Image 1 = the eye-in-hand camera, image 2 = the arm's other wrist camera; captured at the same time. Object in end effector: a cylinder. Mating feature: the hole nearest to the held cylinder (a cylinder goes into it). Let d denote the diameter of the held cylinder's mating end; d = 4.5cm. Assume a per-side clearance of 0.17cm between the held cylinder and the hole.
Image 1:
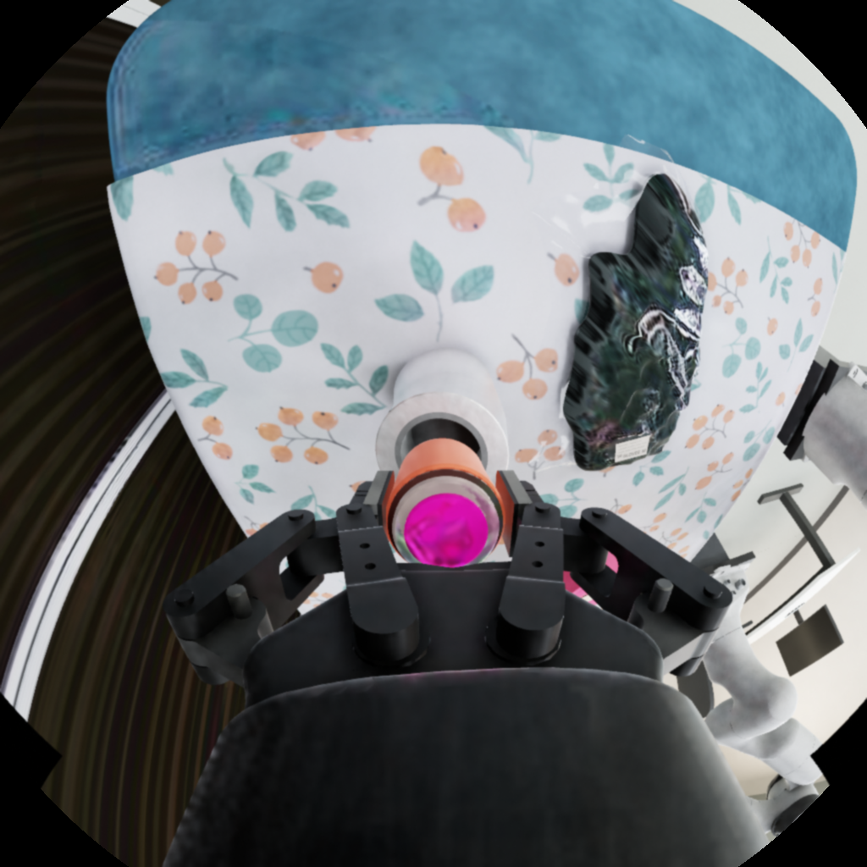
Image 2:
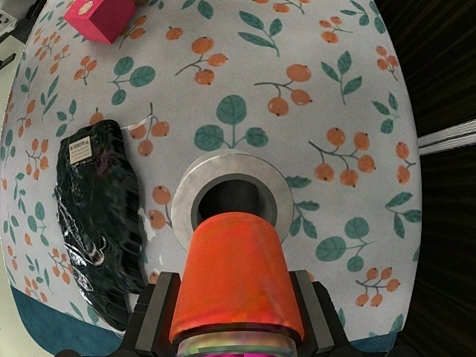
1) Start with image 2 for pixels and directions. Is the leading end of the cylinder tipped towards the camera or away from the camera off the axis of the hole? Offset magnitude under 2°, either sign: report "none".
Towards

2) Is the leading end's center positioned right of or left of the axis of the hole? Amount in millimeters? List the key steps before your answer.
Leading end at (235, 248), hole at (235, 217)
Gap along the axis ≈ 32.0 mm
Pushed straight in, it lands at (227, 222)
Its miss has a component of 9.0 px left
Scale that way ≈ 1.61 px/mm
Offset = 9.0 / 1.61 = 5.6 mm
Final answer: 5.6 mm left

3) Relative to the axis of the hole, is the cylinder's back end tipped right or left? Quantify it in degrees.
12° left
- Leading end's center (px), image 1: (442, 481)
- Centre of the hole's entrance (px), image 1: (440, 457)
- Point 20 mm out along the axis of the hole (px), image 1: (435, 474)
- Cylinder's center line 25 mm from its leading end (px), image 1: (442, 499)
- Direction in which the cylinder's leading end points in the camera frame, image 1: [0.01, -0.18, 0.98]
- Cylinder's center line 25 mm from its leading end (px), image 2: (236, 289)
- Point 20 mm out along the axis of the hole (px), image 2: (240, 231)
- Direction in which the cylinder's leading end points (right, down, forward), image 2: [-0.03, -0.43, 0.90]
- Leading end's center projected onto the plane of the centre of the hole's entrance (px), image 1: (449, 452)

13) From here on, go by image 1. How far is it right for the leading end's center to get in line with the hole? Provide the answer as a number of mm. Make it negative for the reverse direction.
-4.1
